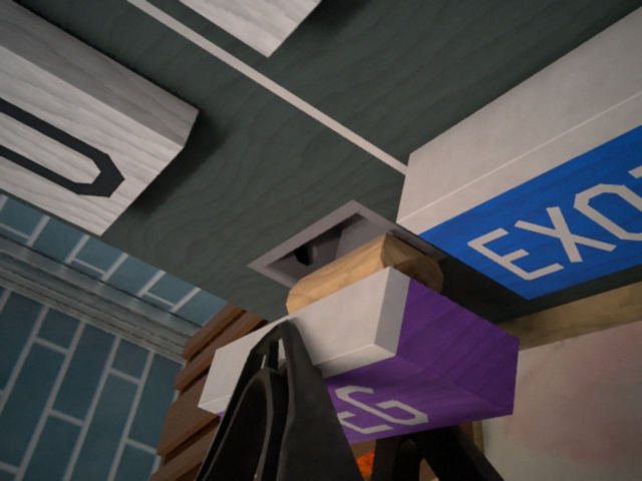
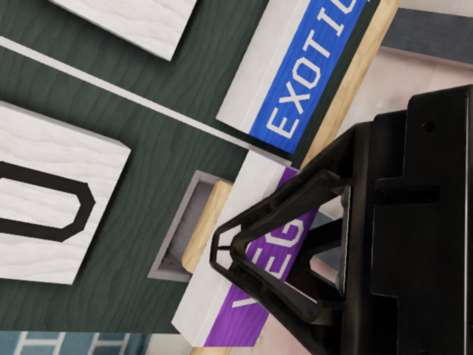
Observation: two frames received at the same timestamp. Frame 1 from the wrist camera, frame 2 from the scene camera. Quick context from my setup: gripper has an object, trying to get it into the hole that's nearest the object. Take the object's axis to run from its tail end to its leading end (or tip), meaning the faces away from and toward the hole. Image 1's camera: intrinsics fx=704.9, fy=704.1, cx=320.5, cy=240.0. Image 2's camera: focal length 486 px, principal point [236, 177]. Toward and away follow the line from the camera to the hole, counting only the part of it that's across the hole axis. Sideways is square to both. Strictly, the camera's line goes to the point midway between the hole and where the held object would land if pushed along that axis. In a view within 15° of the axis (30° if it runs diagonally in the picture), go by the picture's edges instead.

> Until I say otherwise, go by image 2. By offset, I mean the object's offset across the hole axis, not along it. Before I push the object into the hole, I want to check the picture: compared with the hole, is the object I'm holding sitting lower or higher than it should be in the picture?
higher
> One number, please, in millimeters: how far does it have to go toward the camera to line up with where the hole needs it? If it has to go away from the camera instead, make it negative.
+3 mm
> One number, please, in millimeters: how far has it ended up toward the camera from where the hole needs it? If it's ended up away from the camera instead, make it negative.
-3 mm
